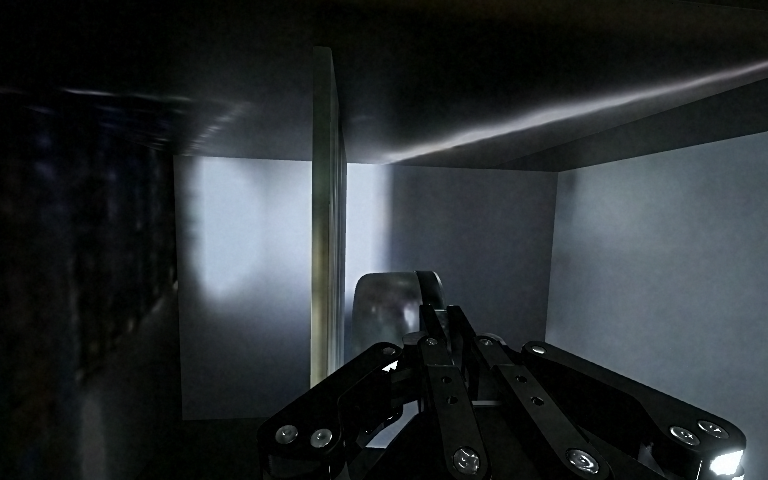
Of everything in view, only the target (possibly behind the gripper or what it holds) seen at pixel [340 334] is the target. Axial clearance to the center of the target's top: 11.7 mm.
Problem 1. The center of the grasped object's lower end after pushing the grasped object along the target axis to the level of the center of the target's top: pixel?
(339, 352)
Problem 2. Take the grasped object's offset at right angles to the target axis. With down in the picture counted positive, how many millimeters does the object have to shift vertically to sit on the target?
-12.4 mm
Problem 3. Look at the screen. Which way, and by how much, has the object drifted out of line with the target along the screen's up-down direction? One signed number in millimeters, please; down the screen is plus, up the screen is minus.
+12.4 mm
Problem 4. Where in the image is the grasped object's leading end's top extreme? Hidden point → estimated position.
(357, 281)
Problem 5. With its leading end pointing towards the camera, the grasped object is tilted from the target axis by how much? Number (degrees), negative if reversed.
-5
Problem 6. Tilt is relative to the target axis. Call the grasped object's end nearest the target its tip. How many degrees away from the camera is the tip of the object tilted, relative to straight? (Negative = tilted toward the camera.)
5°
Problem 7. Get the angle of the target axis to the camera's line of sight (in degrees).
88
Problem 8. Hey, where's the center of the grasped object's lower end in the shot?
(355, 352)
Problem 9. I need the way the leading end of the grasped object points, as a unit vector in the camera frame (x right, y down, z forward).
[-1.00, -0.01, -0.02]
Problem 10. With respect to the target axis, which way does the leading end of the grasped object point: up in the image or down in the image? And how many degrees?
1° up
